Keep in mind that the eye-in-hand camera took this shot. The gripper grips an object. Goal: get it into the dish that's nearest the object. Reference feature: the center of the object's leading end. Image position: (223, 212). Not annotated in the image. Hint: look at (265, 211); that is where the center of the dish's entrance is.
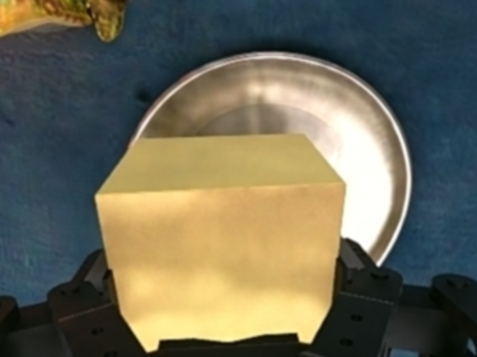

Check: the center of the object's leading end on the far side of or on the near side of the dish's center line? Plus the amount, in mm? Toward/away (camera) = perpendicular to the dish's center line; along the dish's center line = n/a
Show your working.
Leading end at (223, 212), dish at (265, 211)
Gap along the axis ≈ 3.2 mm
Pushed straight in, it lands at (224, 209)
Its miss has a component of 2.6 px to the near side
Scale that way ≈ 1.98 px/mm
Offset = 2.6 / 1.98 = 1.3 mm
Answer: near side, 1.3 mm
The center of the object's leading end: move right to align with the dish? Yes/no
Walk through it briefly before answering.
Leading end at (223, 212), dish at (265, 211)
Gap along the axis ≈ 3.2 mm
Pushed straight in, it lands at (224, 209)
Its miss has a component of 41.0 px left
Scale that way ≈ 2.13 px/mm
Offset = 41.0 / 2.13 = 19.2 mm
Answer: yes
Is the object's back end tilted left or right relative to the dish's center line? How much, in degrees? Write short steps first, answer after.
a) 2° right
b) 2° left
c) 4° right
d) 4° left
Leading end at (223, 212)
50 mm back along its center line: (226, 266)
If it were straight, that would be at (217, 265)
The difference has a component of 9.0 px right
At about 2.82 px/mm, that's 9.0 / 2.82 = 3.2 mm
Its back end leans asin(3.2 / 50) = 4° that way, so its leading end points left
Answer: c
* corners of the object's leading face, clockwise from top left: (135, 138), (304, 132), (297, 273), (154, 279)
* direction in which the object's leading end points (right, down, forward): [-0.05, -0.46, 0.89]
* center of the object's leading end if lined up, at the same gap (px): (265, 214)
